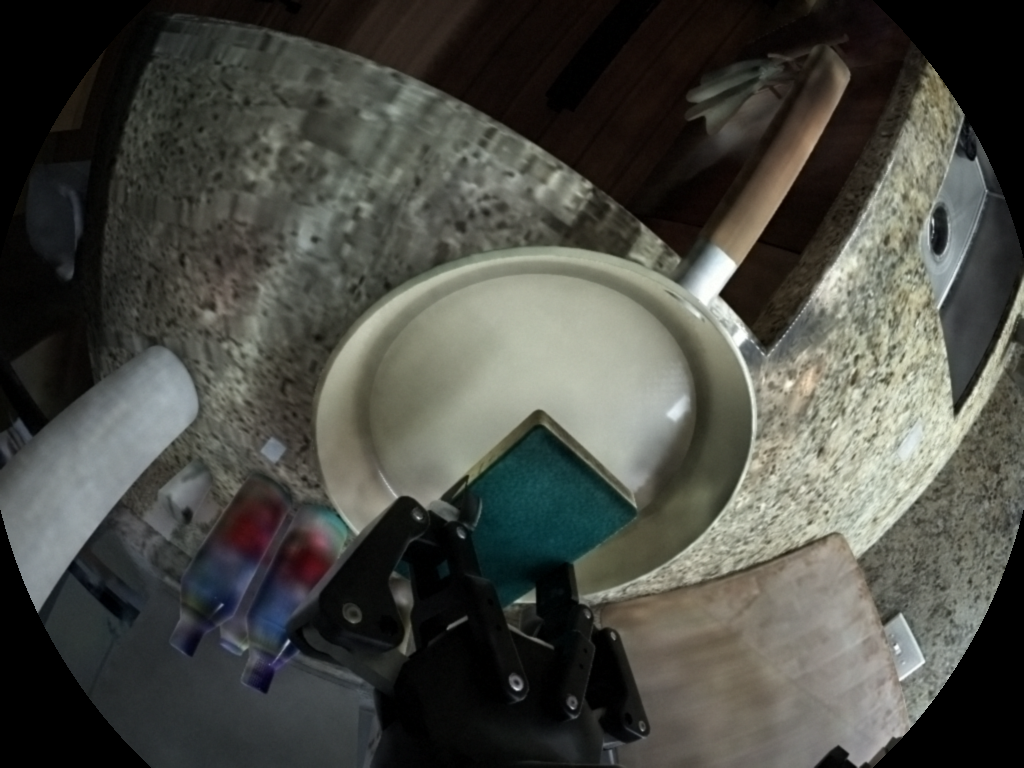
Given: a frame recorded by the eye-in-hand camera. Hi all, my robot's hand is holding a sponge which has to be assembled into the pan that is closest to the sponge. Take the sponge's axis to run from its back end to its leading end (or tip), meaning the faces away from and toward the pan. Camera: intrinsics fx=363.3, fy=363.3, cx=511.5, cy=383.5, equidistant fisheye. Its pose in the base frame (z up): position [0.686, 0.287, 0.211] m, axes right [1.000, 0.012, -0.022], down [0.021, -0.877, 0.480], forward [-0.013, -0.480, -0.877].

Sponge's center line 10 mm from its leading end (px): [510, 534]
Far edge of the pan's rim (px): [533, 601]
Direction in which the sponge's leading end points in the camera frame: [0.01, -0.33, 0.95]
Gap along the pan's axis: 31 mm
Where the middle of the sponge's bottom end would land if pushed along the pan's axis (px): [511, 480]
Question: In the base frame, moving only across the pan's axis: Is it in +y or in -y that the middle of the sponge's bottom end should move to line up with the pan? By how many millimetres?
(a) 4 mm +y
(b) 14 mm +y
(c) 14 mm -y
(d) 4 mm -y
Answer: c
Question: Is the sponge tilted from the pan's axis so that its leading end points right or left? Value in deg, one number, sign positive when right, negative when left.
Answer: -1.1
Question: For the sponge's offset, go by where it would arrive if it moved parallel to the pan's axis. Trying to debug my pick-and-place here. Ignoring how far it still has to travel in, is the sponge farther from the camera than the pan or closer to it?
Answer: Closer
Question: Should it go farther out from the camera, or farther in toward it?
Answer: Farther out from the camera, 14 mm.
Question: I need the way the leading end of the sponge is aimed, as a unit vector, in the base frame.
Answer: [-0.01, -0.17, -0.99]
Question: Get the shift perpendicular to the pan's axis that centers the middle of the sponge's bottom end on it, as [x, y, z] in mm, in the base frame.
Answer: [15.4, -13.6, 0.0]
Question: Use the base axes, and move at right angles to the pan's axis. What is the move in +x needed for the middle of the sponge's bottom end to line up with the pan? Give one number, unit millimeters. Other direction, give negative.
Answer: +15
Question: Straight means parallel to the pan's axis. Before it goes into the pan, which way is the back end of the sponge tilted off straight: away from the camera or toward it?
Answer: The back end is tilted 9.6° toward the camera.
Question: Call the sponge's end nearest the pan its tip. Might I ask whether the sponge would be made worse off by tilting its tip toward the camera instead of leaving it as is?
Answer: No
